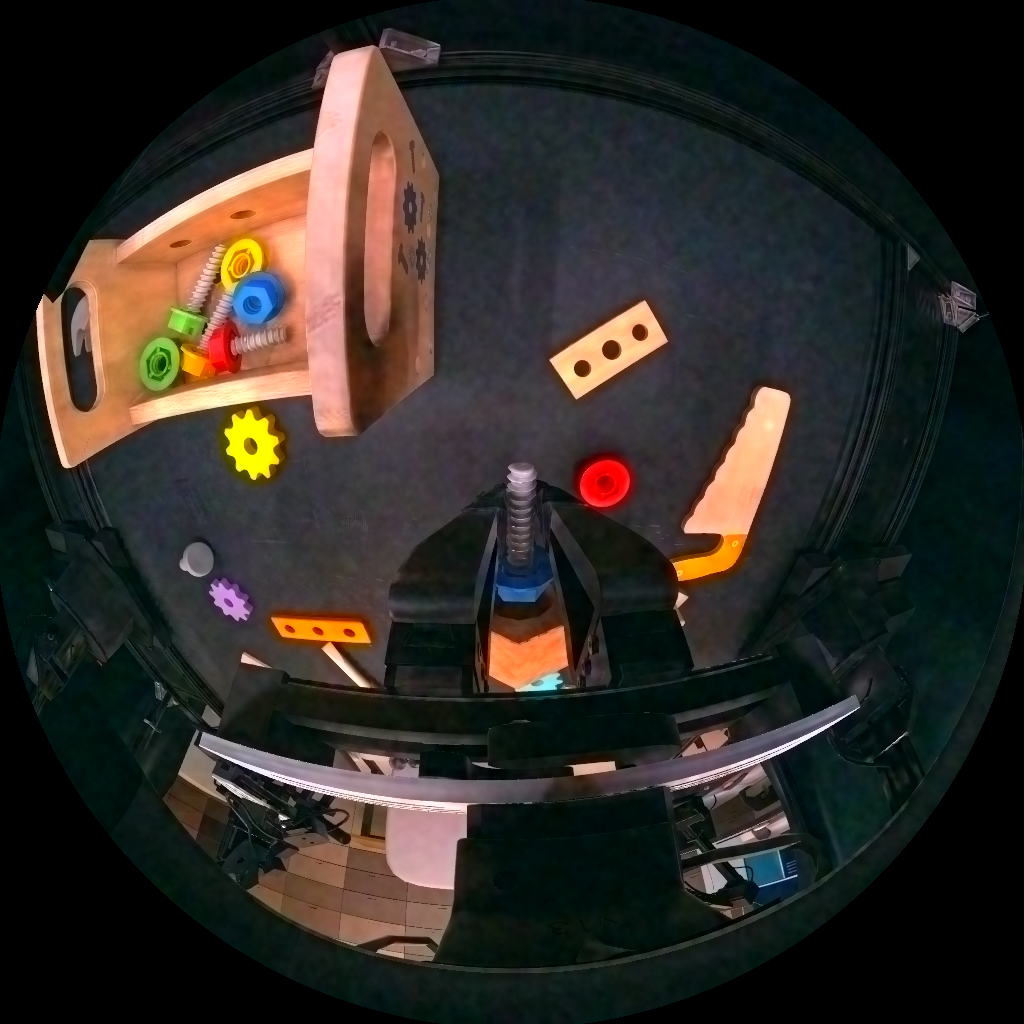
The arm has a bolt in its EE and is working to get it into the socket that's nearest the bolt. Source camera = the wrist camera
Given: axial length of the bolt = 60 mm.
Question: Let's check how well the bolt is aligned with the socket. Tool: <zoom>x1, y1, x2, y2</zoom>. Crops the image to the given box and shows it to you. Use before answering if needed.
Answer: <zoom>380, 430, 620, 670</zoom>
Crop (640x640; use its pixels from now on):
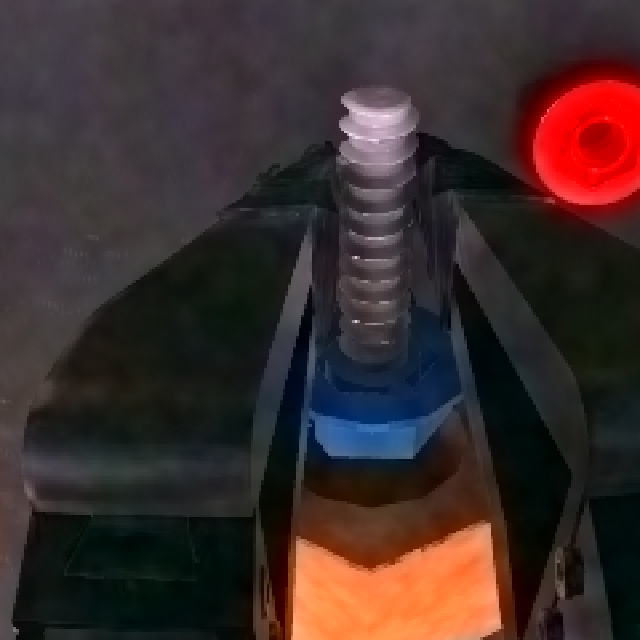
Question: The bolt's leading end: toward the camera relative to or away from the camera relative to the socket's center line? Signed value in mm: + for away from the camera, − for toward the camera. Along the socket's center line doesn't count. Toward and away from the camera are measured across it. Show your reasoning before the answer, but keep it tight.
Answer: Leading end at (372, 412), socket at (371, 437)
Gap along the axis ≈ 9.1 mm
Pushed straight in, it lands at (371, 448)
Its miss has a component of 11.2 px toward the camera
Scale that way ≈ 3.71 px/mm
Offset = 11.2 / 3.71 = 3.0 mm
Answer: -3.0
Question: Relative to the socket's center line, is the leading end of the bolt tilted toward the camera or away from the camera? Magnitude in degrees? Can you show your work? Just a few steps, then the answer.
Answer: Leading end at (372, 412)
50 mm back along its center line: (378, 159)
If it were straight, that would be at (375, 158)
The difference has a component of 0.9 px toward the camera
At about 3.02 px/mm, that's 0.9 / 3.02 = 0.3 mm
Its rear end leans asin(0.3 / 50) = 0° that way
Answer: 0°
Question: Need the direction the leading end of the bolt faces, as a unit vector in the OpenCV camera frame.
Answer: [-0.01, 0.86, 0.51]
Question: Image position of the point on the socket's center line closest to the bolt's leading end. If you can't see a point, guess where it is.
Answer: (372, 400)
